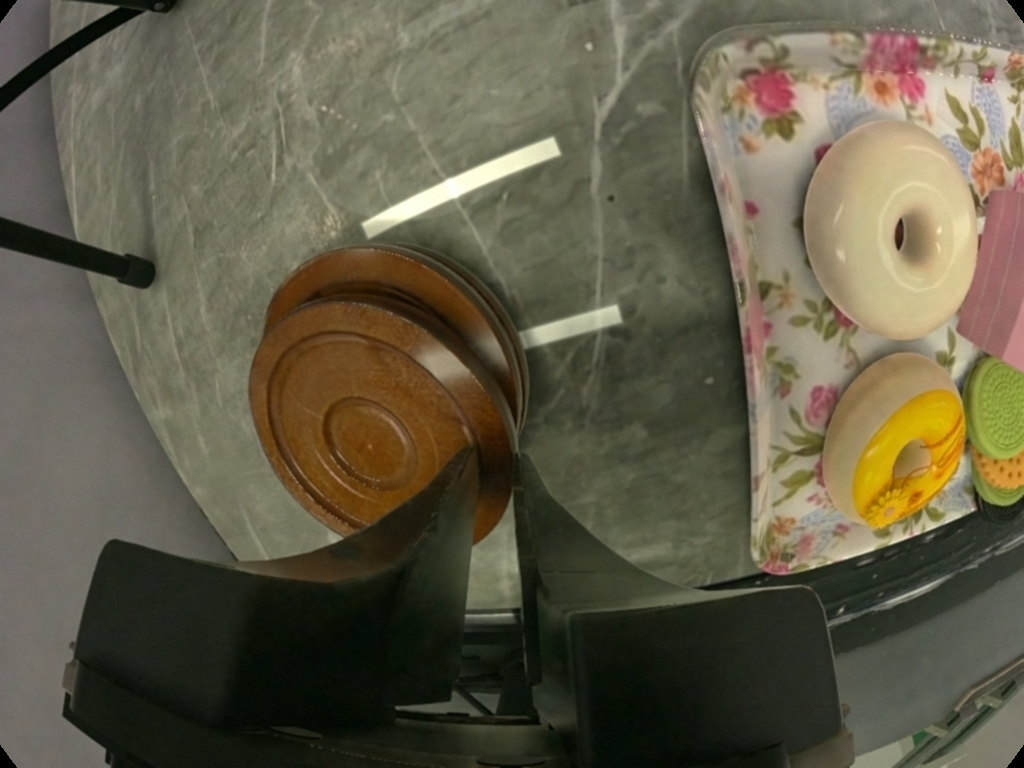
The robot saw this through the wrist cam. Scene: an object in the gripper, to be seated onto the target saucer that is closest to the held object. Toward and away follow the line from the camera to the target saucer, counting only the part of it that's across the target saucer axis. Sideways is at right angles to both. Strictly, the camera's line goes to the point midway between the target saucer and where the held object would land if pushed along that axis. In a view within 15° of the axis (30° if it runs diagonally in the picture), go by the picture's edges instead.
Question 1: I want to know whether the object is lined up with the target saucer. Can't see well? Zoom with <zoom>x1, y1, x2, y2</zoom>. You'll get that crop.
<zoom>140, 170, 620, 650</zoom>
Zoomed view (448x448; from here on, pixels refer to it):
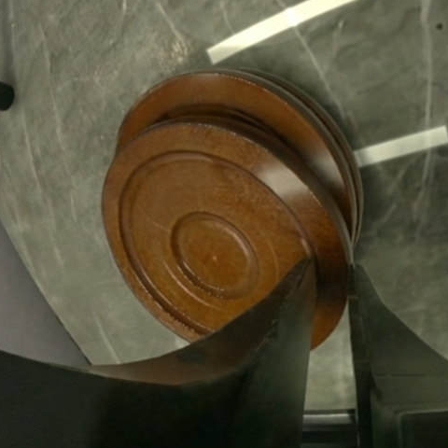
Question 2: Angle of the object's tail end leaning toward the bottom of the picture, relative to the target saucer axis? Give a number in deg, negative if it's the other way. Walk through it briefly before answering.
Leading end at [220, 247]
10 mm back along its center line: [209, 260]
If it were straight, that would be at [209, 260]
The difference has a component of 0.1 px toward the bottom of the picture
At about 2.53 px/mm, that's 0.1 / 2.53 = 0.0 mm
Its tail end leans asin(0.0 / 10) = 0° that way
So: 0
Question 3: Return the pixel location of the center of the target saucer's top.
[214, 212]
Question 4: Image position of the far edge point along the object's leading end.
[166, 302]
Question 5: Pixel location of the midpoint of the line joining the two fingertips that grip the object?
[330, 252]
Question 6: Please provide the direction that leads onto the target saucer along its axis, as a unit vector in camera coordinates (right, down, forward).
[0.20, -0.42, 0.89]
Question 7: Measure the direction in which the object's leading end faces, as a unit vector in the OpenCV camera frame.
[0.20, -0.42, 0.89]
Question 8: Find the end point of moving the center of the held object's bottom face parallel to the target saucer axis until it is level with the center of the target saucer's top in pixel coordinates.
[223, 244]
